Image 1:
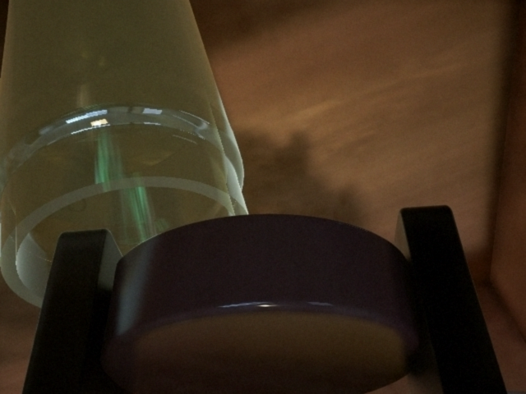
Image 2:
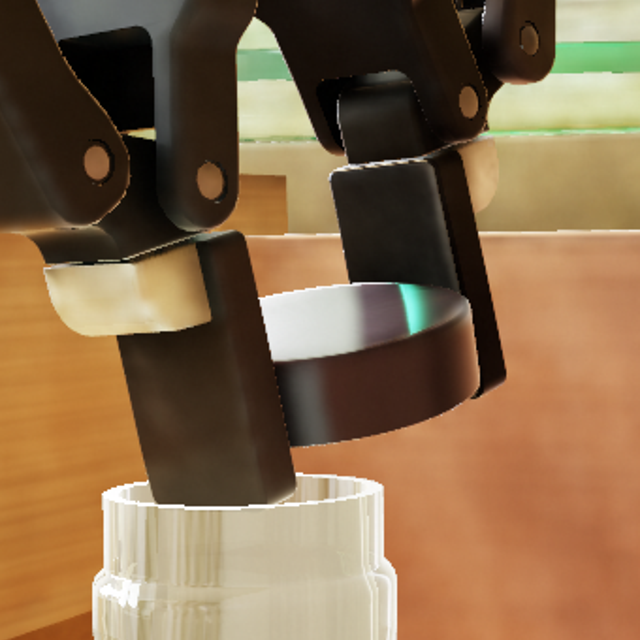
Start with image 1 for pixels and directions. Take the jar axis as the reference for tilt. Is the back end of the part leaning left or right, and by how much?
Left, 12°

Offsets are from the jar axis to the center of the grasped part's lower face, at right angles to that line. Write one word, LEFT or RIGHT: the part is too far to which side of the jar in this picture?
RIGHT

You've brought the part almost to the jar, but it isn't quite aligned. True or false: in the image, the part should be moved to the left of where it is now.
True

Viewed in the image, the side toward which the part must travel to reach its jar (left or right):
Left

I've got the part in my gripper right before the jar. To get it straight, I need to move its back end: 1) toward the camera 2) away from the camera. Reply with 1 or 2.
1
